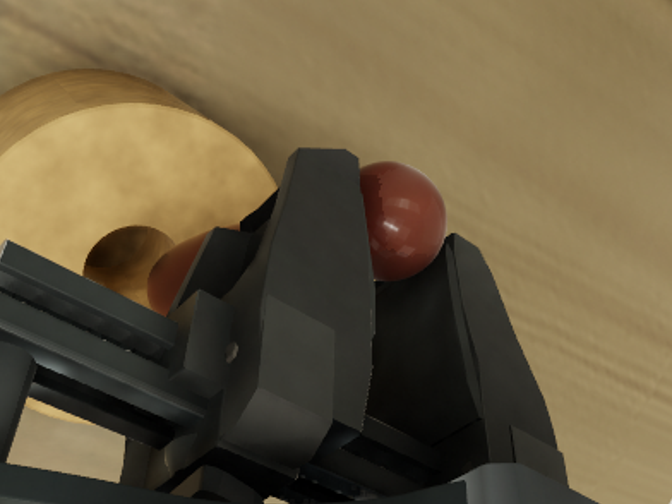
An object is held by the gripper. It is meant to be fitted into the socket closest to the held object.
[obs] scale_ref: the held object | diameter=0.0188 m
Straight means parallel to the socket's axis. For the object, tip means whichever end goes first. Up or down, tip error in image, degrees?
Down 26.3°
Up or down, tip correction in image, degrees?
Up 26.3°
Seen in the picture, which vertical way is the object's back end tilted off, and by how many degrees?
Up, 26.3°
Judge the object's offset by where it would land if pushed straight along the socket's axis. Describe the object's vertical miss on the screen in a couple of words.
Too far down
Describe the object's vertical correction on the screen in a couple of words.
Move it up
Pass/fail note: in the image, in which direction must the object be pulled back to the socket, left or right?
Left
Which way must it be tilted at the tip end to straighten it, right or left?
right
